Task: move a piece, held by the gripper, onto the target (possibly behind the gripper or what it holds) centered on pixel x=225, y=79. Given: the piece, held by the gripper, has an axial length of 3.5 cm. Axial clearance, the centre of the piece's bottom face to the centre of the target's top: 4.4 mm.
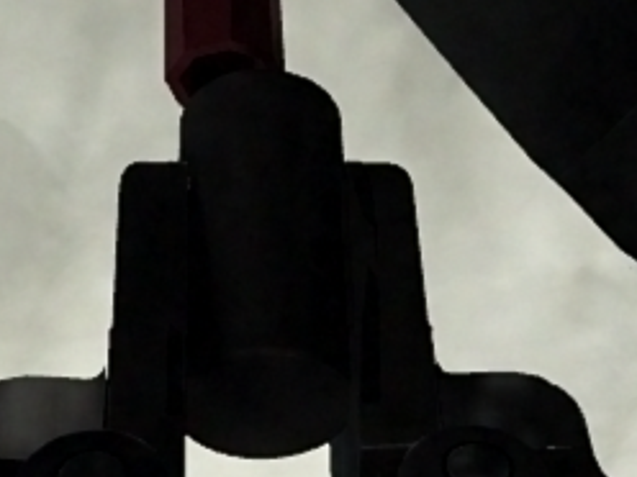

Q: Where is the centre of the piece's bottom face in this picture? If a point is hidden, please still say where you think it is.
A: (260, 123)

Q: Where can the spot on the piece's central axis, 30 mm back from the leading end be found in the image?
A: (265, 365)

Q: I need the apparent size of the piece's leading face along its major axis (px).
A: 162 px

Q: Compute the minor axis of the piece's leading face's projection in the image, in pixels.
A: 111 px

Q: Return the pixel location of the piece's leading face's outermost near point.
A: (258, 66)

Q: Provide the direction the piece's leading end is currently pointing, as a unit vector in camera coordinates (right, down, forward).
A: [-0.06, -0.64, 0.77]

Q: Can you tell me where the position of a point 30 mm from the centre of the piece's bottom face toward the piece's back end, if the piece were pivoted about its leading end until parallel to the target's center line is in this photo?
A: (274, 383)

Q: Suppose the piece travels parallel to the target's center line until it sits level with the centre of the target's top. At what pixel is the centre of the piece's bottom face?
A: (259, 90)

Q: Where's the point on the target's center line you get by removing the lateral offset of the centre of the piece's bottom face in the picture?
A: (226, 113)

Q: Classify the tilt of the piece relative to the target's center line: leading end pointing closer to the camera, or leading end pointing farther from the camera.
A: farther

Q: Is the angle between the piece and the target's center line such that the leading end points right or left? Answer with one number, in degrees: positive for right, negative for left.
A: 1.5

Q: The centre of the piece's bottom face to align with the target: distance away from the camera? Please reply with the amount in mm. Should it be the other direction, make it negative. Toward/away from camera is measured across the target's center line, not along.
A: -2.1

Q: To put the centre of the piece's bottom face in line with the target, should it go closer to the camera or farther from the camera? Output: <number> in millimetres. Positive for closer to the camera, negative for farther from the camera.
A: 2.1

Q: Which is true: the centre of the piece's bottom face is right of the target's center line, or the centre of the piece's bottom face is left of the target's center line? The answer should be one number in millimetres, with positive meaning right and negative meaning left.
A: 3.5

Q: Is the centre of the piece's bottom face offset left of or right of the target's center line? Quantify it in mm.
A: right, 3.5 mm
